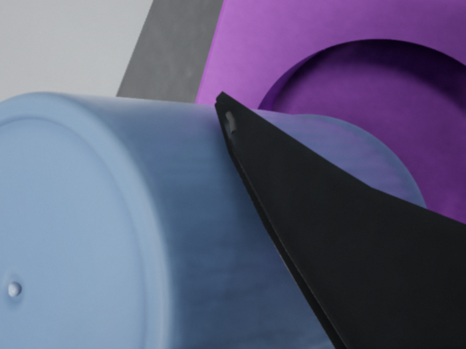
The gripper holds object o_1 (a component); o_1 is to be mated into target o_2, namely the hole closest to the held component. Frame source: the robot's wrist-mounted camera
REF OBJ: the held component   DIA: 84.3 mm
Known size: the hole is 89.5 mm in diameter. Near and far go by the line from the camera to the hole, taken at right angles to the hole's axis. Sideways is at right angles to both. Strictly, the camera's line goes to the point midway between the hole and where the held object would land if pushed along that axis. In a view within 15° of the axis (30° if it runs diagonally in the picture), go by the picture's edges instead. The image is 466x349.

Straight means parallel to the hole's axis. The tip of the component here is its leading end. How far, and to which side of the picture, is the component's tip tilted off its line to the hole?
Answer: 15° to the right
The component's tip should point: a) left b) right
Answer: a
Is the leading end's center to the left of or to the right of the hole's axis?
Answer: left
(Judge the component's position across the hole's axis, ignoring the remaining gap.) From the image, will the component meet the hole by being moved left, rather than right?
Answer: No
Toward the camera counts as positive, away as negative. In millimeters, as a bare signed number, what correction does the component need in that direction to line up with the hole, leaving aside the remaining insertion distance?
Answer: 25.4
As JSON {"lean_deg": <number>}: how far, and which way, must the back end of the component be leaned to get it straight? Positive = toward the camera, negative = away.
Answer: {"lean_deg": -17}
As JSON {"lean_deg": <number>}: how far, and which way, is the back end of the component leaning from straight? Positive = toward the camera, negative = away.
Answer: {"lean_deg": 17}
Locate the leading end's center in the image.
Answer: (297, 236)
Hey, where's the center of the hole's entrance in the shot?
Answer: (366, 172)
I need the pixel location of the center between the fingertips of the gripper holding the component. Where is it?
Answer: (122, 235)
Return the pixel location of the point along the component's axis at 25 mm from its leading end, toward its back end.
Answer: (265, 242)
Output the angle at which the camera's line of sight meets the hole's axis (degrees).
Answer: 21
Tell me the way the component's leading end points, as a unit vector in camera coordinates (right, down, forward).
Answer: [0.54, 0.07, 0.84]
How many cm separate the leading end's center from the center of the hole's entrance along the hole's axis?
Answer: 1.82 cm
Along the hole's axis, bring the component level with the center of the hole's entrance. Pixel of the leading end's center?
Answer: (311, 214)
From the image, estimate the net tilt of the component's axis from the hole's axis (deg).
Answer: 22
